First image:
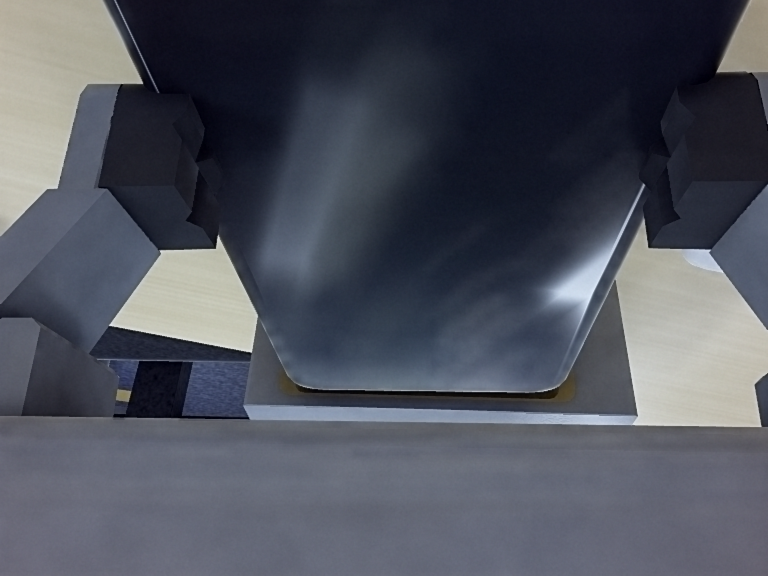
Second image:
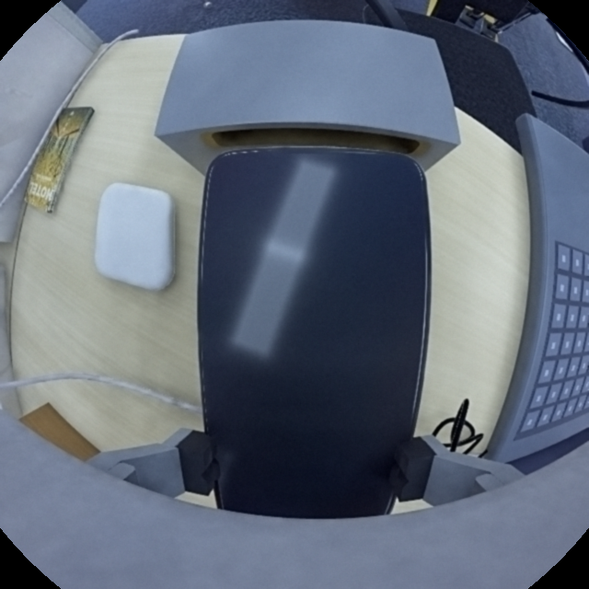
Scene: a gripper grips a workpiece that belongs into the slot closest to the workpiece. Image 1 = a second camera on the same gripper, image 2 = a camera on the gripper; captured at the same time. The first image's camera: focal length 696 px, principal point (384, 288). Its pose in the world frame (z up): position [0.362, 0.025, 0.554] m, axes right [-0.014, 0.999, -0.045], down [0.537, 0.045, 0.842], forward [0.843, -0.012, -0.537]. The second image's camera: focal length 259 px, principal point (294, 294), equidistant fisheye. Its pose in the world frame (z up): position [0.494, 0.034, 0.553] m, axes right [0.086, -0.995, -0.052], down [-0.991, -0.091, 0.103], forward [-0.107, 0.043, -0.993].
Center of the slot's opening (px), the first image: (425, 375)
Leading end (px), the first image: (425, 375)
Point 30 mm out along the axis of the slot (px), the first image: (428, 322)
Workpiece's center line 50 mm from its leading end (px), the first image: (424, 288)
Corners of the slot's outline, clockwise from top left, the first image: (297, 353), (556, 359), (560, 399), (293, 392)
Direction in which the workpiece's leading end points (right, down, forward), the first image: [0.06, 0.47, 0.88]
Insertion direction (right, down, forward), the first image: [0.03, 0.54, 0.84]
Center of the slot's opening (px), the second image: (316, 137)
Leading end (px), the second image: (316, 151)
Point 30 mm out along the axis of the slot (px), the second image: (313, 217)
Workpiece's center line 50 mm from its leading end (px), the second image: (315, 305)
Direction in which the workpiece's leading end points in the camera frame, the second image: [0.02, -1.00, -0.02]
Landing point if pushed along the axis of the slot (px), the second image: (316, 132)
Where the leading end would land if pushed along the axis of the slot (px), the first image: (425, 387)
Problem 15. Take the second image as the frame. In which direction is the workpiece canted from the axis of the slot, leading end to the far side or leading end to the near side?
Far side
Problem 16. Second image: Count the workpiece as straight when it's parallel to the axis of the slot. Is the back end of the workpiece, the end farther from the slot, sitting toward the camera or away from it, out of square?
Toward the camera
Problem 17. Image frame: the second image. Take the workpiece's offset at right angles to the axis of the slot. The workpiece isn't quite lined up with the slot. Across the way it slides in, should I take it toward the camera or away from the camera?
away
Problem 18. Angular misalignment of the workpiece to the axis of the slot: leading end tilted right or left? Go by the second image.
Left
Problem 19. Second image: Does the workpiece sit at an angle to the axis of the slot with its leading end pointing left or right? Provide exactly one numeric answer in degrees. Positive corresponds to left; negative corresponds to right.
2
